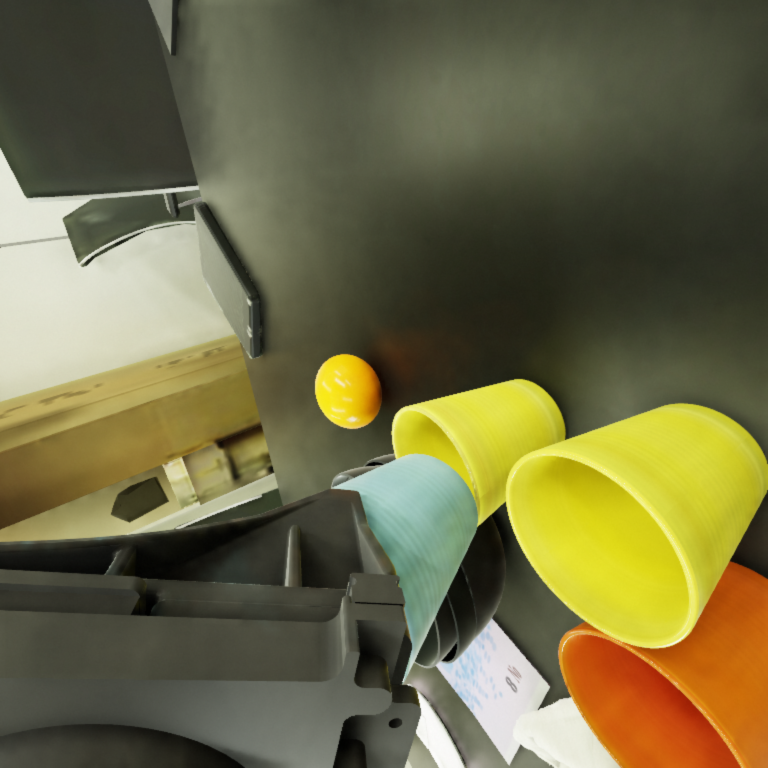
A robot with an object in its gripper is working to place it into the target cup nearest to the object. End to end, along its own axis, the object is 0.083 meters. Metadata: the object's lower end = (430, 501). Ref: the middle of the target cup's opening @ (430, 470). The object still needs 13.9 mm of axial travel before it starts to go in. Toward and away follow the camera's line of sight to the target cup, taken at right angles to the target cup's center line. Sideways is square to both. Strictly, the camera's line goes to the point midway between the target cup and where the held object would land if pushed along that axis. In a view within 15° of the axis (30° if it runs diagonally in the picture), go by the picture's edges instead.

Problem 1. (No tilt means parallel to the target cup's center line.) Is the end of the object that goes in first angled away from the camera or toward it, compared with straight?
away

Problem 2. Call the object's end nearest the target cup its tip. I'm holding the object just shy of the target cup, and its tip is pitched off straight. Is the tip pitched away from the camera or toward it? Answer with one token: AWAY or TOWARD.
AWAY

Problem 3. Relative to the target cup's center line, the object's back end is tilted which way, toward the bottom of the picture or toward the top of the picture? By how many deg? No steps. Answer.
9° down

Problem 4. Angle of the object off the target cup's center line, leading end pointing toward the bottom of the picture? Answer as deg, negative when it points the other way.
-9

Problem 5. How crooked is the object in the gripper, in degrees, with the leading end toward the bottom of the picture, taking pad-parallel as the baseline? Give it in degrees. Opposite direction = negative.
-8

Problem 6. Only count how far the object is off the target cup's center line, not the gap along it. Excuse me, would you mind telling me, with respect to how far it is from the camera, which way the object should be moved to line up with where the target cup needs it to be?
Farther from the camera

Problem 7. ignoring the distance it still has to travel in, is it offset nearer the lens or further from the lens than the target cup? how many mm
nearer the lens, 11.0 mm

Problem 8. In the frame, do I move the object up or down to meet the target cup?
up

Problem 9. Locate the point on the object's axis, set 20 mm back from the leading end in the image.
(410, 520)

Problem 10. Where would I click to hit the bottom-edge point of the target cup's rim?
(463, 531)

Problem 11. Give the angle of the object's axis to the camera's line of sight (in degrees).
44

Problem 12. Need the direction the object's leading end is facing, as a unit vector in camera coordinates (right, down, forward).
[0.58, -0.28, 0.77]

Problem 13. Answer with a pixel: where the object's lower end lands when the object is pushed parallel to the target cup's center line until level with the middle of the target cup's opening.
(450, 489)

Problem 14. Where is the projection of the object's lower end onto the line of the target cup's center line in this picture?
(410, 481)
